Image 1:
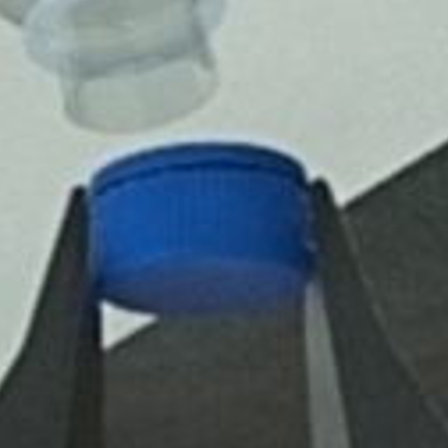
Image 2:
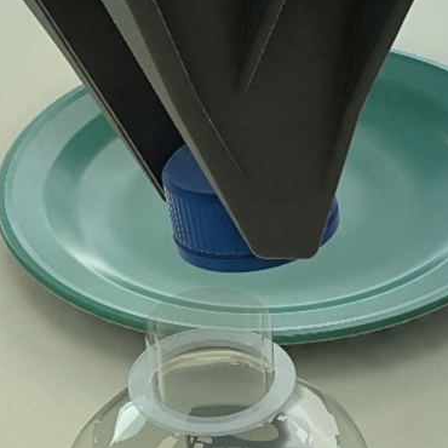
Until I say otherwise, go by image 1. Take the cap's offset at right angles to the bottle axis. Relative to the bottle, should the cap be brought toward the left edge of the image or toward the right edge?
It should be brought toward the left edge.
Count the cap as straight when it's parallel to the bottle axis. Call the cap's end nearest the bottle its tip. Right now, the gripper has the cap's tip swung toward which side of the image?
Right
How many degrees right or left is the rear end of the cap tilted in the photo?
10° left.
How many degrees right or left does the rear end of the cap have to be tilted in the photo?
10° right.
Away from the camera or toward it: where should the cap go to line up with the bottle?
Away from it
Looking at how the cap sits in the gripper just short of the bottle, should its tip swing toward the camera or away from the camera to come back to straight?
Its tip should swing 3° away from the camera.
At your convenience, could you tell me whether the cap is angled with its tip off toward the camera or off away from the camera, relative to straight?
Toward
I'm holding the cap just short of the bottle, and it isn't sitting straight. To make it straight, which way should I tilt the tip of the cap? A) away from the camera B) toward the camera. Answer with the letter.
A
